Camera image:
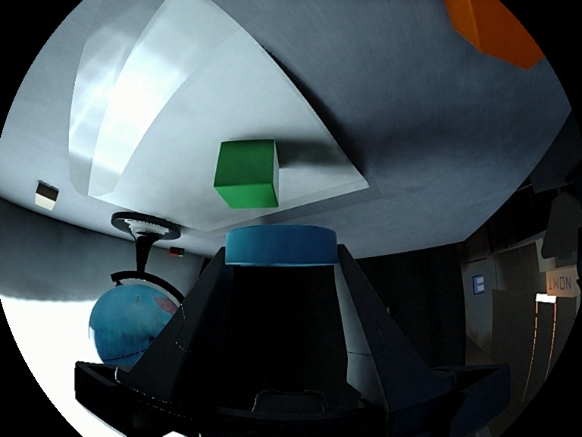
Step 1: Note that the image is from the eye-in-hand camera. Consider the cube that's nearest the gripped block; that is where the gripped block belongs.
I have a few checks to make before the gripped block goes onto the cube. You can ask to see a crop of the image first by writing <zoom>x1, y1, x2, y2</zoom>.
<zoom>180, 120, 380, 320</zoom>
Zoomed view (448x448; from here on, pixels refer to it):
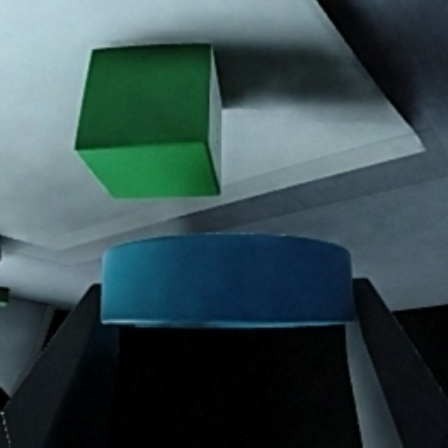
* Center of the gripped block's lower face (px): [227, 258]
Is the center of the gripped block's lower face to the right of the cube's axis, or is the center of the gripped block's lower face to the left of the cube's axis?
Right
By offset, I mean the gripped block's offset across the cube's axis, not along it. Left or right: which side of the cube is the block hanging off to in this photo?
right
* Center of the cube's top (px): [153, 176]
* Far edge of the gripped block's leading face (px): [218, 273]
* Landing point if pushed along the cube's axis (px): [227, 185]
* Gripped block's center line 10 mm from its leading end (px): [227, 305]
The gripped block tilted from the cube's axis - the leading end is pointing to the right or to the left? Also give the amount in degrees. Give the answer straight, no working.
Left, 1 deg
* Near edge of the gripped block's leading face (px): [241, 231]
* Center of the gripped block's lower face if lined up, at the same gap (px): [148, 251]
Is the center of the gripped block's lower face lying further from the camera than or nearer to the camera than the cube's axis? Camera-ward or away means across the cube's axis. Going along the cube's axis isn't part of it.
Further
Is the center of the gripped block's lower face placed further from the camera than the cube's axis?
Yes
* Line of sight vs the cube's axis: 66 deg
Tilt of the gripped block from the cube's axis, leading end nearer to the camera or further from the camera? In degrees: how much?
Nearer, 5 deg
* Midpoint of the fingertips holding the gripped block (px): [233, 287]
